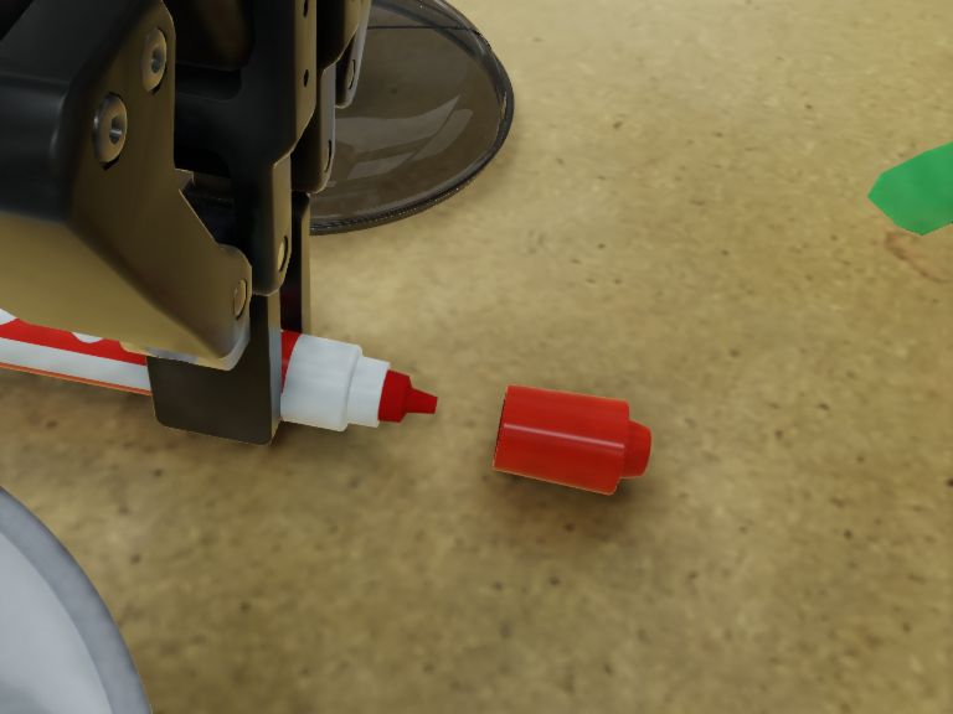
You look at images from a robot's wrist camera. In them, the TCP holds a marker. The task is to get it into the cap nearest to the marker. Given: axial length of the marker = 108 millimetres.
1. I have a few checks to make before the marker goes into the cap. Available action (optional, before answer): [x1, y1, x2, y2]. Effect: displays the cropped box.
[270, 250, 590, 570]
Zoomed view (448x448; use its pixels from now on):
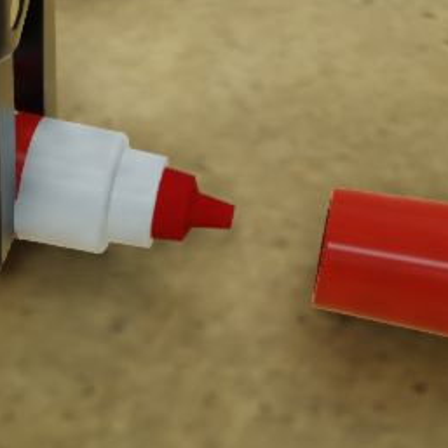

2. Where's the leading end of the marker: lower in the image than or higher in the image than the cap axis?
Higher
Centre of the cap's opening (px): [322, 246]
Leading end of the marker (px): [232, 217]
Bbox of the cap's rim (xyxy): [313, 198, 331, 295]
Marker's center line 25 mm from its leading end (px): [48, 180]
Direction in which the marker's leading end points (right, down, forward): [0.98, 0.19, 0.00]
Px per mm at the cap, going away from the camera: 0.2
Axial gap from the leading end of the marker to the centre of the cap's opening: 12.5 mm
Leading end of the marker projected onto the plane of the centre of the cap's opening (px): [325, 233]
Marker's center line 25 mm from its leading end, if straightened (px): [47, 184]
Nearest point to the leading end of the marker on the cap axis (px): [230, 230]
